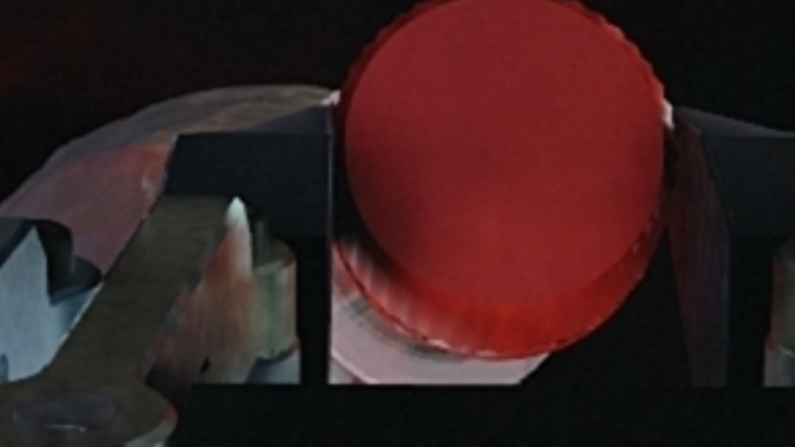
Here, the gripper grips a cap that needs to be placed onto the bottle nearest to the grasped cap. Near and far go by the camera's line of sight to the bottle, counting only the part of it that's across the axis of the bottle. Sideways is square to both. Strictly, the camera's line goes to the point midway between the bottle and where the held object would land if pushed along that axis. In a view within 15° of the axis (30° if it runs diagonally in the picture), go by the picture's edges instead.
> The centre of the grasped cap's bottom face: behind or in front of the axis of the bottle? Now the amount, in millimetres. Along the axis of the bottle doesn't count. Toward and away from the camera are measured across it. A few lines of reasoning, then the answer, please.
Leading end at (492, 194), bottle at (432, 231)
Gap along the axis ≈ 12.3 mm
Pushed straight on, it lands at (433, 233)
Its miss has a component of 0.1 px away from the viewer
Scale that way ≈ 8.92 px/mm
Offset = 0.1 / 8.92 = 0.0 mm
=> 0.0 mm
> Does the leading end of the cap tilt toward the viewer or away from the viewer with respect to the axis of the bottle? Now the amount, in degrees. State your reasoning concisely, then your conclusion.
Leading end at (492, 194)
10 mm back along its center line: (499, 167)
If it were straight, that would be at (544, 159)
The difference has a component of 36.4 px toward the viewer
At about 9.38 px/mm, that's 36.4 / 9.38 = 3.9 mm
Its back end leans asin(3.9 / 10) = 23° that way, so its leading end points away from the viewer
=> 23 deg away
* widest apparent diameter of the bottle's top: 343 px
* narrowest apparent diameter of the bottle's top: 288 px
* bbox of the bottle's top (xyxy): [275, 70, 580, 398]
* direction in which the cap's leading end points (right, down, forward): [-0.02, 0.36, 0.93]
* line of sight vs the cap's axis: 14 deg
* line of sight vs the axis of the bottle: 32 deg
